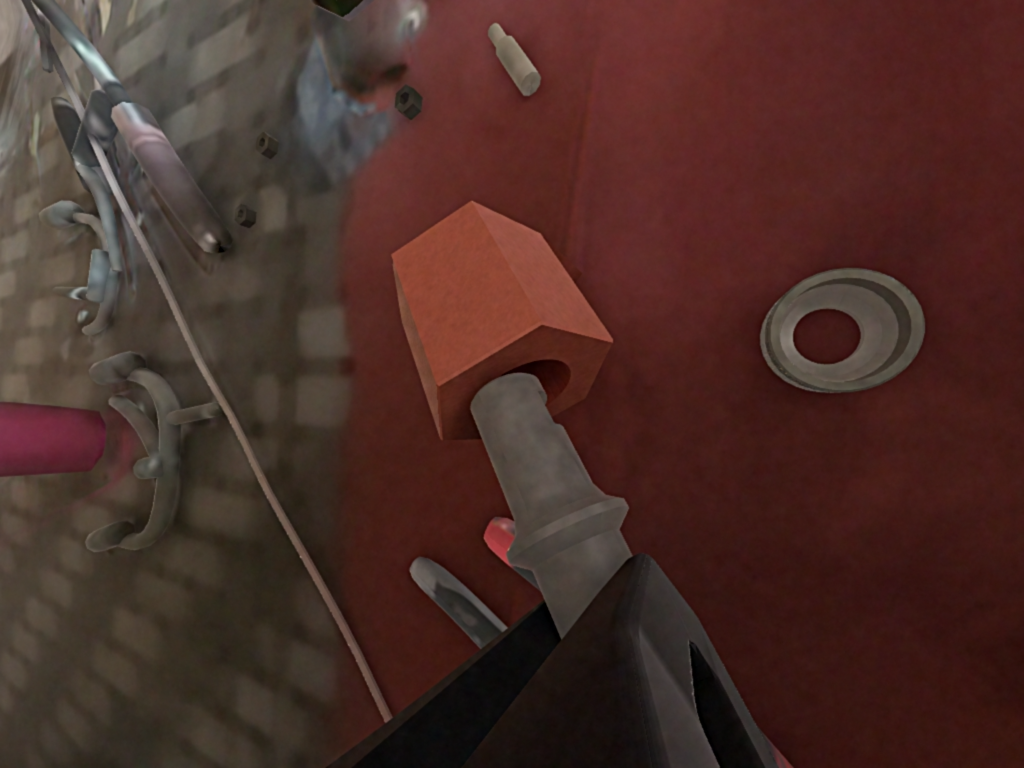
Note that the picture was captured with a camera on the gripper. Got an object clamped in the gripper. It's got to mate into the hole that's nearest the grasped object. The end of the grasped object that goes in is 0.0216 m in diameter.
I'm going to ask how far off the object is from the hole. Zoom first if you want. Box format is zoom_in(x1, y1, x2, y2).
zoom_in(330, 320, 680, 670)
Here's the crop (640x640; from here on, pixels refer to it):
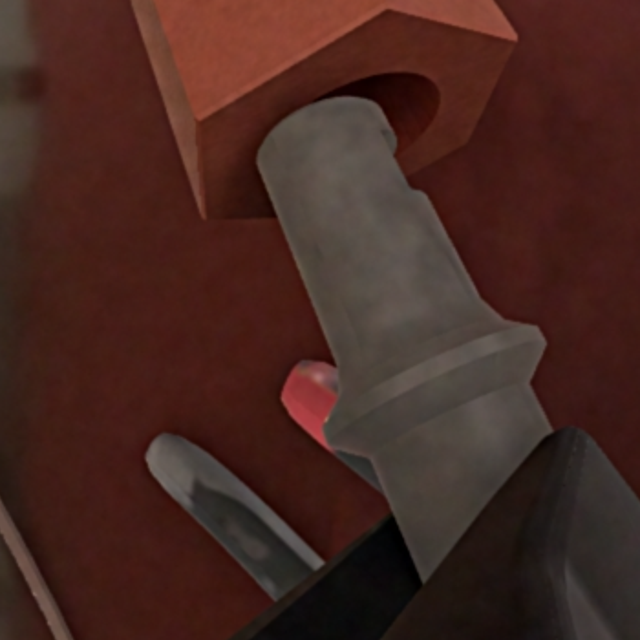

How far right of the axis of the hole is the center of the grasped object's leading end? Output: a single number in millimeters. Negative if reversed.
-4.3

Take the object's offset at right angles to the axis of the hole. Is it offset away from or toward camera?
Toward
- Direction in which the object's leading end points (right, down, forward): [-0.38, -0.79, 0.49]
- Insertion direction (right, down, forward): [-0.37, -0.78, 0.50]
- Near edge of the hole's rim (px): [336, 88]
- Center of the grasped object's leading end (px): [318, 134]
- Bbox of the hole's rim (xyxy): [267, 72, 440, 186]
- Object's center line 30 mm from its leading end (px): [427, 371]
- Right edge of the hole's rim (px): [440, 93]
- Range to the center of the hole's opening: 9.5 cm

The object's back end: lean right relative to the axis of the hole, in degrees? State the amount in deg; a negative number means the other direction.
0
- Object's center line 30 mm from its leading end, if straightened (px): [426, 371]
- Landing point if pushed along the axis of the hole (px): [312, 121]
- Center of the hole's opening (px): [355, 133]
